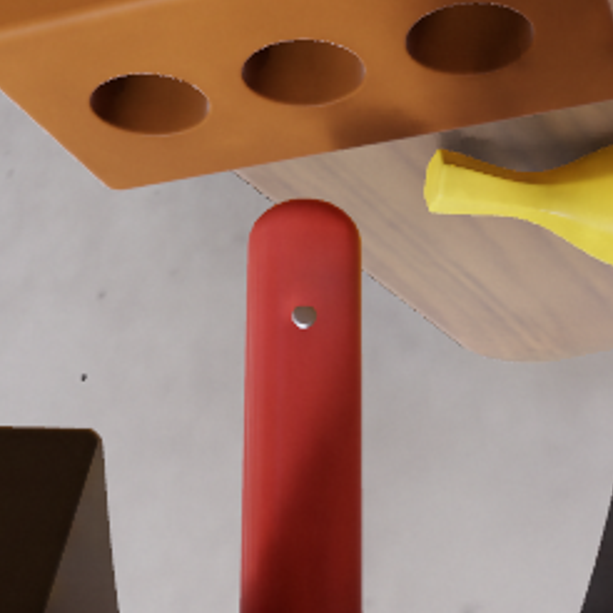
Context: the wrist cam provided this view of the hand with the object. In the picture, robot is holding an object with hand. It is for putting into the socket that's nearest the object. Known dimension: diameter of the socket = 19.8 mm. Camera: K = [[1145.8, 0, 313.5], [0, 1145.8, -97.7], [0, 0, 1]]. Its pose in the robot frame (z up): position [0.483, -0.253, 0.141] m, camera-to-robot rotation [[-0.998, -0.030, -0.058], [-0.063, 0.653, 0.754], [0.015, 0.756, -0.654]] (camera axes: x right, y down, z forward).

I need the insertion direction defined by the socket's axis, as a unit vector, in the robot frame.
[0.00, 0.00, -1.00]
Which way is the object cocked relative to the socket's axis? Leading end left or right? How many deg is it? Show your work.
Leading end at [305, 206]
30 mm back along its center line: [302, 419]
If it were straight, that would be at [307, 416]
The difference has a component of 4.7 px left
At about 7.49 px/mm, that's 4.7 / 7.49 = 0.6 mm
Its back end leans asin(0.6 / 30) = 1° that way, so its leading end points right
Answer: Right, 1°
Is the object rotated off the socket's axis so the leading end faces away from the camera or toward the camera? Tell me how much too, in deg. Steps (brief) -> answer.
Leading end at [305, 206]
30 mm back along its center line: [302, 419]
If it were straight, that would be at [307, 416]
The difference has a component of 4.2 px away from the camera
At about 2.35 px/mm, that's 4.2 / 2.35 = 1.8 mm
Its back end leans asin(1.8 / 30) = 3° that way, so its leading end points toward the camera
Answer: Toward, 3°
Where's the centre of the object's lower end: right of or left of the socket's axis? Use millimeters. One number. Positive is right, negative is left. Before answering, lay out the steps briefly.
Leading end at [305, 206], socket at [303, 74]
Gap along the axis ≈ 23.1 mm
Pushed straight in, it lands at [303, 74]
Its miss has a component of 0.0 px left
Scale that way ≈ 6.13 px/mm
Offset = 0.0 / 6.13 = 0.0 mm
Answer: 0.0
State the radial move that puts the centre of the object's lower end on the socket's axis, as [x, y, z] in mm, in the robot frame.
[0.0, 0.0, 0.0]
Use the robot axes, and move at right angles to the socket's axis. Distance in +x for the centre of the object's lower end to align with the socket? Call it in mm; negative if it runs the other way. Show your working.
Move right ≈ 0.0 mm, along [-1.00, -0.06, 0.00]
Move away from the camera ≈ 0.0 mm, along [-0.06, 1.00, 0.00]
x: 0.0 × -1.0 + 0.0 × -0.06 = 0.0 mm
Answer: 0.0
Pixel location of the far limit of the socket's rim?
[304, 106]
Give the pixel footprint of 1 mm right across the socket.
6.1
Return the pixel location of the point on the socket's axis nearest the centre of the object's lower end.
[305, 206]
